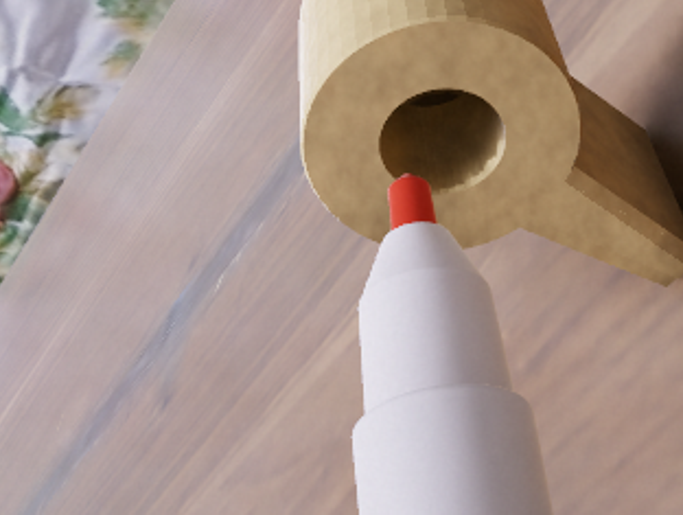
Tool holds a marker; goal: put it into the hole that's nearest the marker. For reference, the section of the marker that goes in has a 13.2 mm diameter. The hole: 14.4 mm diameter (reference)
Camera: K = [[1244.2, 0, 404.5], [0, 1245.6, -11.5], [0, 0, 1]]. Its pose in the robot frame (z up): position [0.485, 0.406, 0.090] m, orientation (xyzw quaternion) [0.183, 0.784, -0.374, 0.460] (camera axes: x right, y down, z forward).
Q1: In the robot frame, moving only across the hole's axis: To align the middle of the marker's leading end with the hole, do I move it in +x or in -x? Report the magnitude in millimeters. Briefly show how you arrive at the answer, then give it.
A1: Move right ≈ 4.4 mm, along [-0.60, -0.16, -0.78]
Move away from the camera ≈ 3.8 mm, along [0.76, 0.21, -0.62]
x: 4.4 × -0.6 + 3.8 × 0.76 = 0.2 mm
Answer: +x, 0.2 mm
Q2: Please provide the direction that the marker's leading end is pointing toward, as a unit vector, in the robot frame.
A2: [-0.01, -0.98, 0.21]
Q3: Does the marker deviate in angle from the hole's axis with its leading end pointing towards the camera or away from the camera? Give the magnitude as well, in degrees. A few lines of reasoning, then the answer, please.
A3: Leading end at (406, 172)
30 mm back along its center line: (447, 455)
If it were straight, that would be at (435, 387)
The difference has a component of 85.7 px away from the camera
At about 8.36 px/mm, that's 85.7 / 8.36 = 10.3 mm
Its tail end leans asin(10.3 / 30) = 20° that way, so its leading end points towards the camera
Answer: Towards, 20°
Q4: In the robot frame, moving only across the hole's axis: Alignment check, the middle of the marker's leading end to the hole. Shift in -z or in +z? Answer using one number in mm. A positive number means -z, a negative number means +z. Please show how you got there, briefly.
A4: Move right ≈ 4.4 mm, along [-0.60, -0.16, -0.78]
Move away from the camera ≈ 3.8 mm, along [0.76, 0.21, -0.62]
z: 4.4 × -0.78 + 3.8 × -0.62 = -5.8 mm
Answer: 5.8
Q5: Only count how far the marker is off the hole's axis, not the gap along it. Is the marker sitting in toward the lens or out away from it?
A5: in
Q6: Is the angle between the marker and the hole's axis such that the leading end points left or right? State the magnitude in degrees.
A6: 0°
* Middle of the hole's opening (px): (442, 142)
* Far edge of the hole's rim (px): (450, 193)
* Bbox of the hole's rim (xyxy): [378, 88, 505, 194]
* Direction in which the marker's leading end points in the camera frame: [-0.12, -0.73, 0.67]
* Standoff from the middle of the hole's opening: 9.6 mm
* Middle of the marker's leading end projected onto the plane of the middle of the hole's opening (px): (399, 121)
